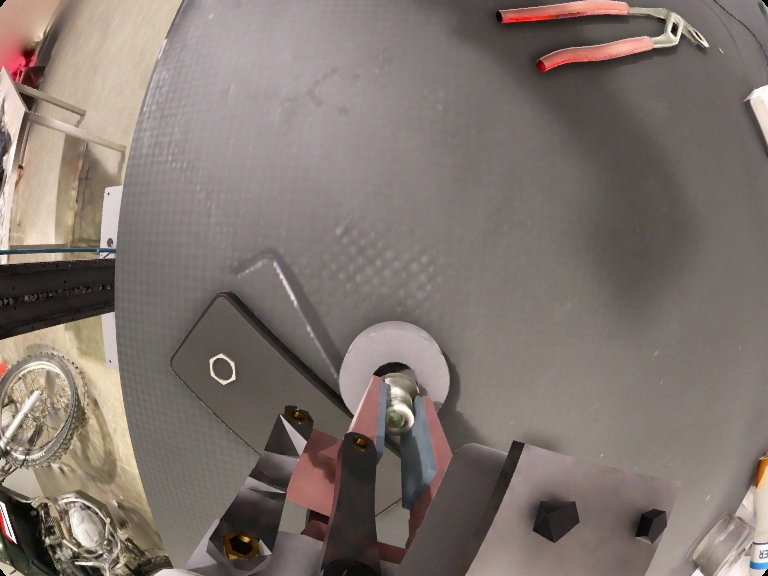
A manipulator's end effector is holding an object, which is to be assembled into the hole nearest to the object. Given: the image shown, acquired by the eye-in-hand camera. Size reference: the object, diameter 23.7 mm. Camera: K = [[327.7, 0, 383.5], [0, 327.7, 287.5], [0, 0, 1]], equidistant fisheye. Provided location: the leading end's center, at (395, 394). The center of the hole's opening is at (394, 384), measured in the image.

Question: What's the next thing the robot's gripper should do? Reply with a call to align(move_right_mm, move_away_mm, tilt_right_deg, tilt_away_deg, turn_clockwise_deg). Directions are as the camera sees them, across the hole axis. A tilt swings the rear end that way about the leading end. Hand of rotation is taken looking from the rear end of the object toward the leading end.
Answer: align(-0.2, -2.2, 0, 0, 0)
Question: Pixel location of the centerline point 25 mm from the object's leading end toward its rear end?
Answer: (395, 417)
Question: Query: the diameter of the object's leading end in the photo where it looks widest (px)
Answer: 48 px
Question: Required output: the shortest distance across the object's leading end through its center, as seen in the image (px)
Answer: 42 px
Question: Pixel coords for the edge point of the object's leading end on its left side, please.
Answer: (371, 394)
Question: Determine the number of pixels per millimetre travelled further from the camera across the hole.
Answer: 1.7
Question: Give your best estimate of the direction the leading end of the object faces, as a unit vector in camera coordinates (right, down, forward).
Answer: [0.03, -0.10, 0.99]
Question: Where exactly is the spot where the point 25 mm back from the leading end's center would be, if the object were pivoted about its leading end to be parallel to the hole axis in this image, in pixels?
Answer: (396, 417)
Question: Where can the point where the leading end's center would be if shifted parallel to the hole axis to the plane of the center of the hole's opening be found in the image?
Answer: (395, 387)
